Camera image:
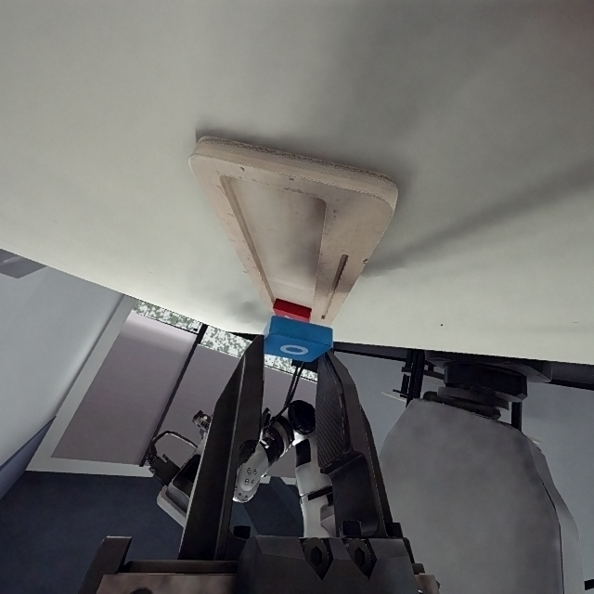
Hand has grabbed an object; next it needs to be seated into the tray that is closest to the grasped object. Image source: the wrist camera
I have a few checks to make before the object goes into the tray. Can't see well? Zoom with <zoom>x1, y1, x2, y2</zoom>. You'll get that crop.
<zoom>200, 30, 520, 350</zoom>
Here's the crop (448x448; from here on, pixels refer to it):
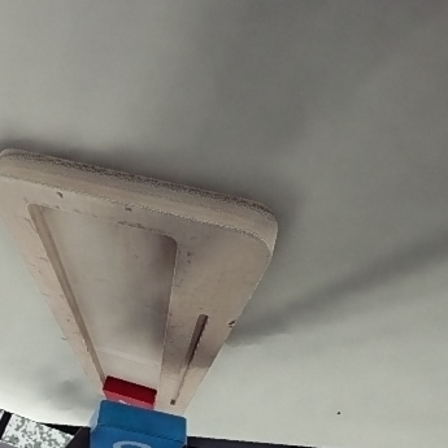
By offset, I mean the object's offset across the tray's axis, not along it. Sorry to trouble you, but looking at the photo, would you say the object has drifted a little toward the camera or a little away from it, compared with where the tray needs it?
away
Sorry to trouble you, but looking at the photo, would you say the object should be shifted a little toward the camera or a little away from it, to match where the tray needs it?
toward
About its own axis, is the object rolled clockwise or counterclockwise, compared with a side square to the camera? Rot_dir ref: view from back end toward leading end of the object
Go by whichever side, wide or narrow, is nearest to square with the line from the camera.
clockwise
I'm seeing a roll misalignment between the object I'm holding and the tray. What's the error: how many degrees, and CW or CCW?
18° CW
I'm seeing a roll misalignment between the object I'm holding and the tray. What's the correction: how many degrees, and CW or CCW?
18° CCW
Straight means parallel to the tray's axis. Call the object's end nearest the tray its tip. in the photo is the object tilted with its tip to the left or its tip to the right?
left
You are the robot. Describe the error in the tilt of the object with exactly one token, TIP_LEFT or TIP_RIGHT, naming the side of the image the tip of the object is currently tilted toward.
TIP_LEFT
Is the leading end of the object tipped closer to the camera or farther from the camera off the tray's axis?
farther
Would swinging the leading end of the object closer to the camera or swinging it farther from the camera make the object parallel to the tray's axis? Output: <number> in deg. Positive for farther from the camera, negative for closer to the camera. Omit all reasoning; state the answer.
-15
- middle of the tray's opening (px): (120, 345)
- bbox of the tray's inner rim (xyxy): [22, 200, 179, 398]
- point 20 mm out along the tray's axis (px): (104, 391)
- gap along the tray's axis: 2.80 cm
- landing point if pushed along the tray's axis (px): (153, 359)
